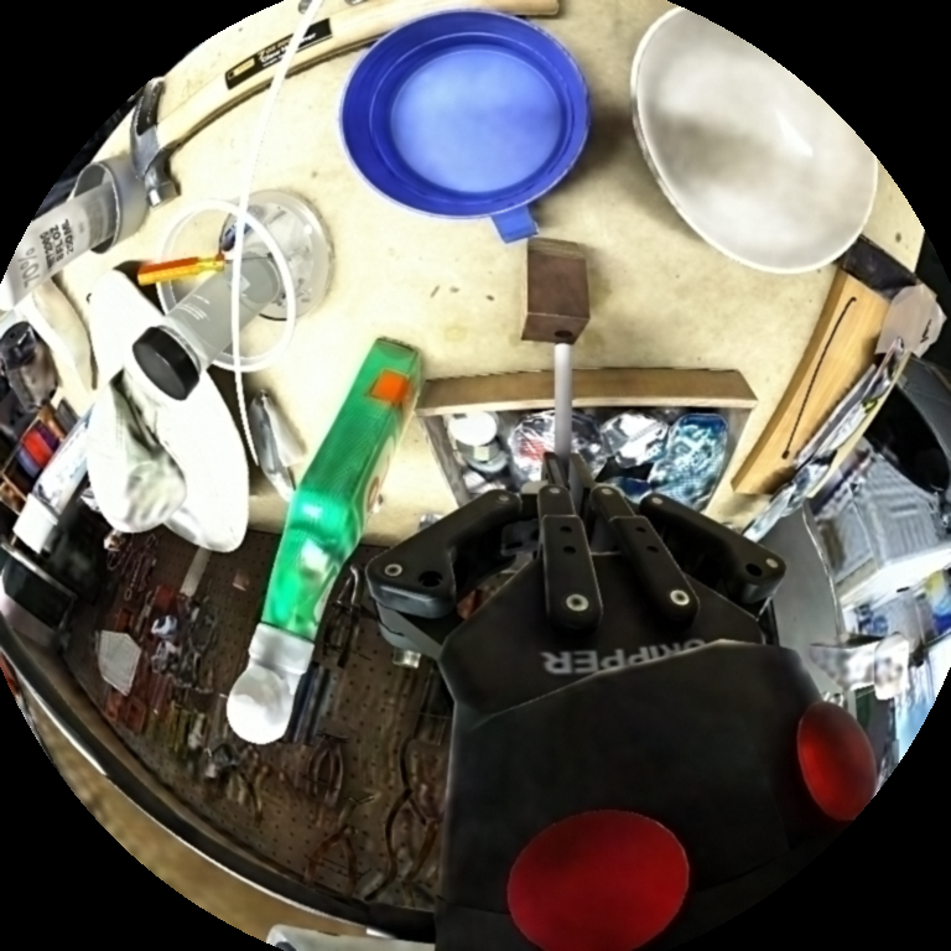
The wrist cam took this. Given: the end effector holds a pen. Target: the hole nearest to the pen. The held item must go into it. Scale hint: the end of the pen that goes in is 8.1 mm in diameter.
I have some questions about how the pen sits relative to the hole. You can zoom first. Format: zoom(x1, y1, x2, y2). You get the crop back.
zoom(510, 290, 640, 420)
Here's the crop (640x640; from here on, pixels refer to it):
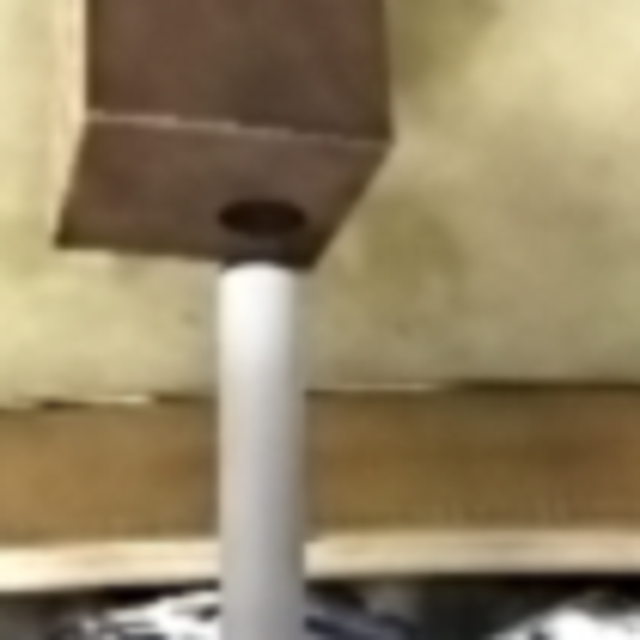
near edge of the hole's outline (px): x=261, y=199
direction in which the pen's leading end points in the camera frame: [0.03, -1.00, -0.02]
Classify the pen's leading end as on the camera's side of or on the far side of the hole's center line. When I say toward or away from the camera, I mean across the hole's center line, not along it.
camera's side
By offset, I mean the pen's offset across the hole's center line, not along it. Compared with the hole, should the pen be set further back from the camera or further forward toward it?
Further back
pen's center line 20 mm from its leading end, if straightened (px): x=260, y=460
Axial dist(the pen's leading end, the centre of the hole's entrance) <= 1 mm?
no
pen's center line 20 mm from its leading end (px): x=261, y=462
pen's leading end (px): x=258, y=268
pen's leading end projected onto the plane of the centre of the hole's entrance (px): x=257, y=203
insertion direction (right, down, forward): [0.05, -1.00, 0.02]
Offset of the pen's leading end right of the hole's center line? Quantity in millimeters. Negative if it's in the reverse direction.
0
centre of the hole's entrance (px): x=262, y=218
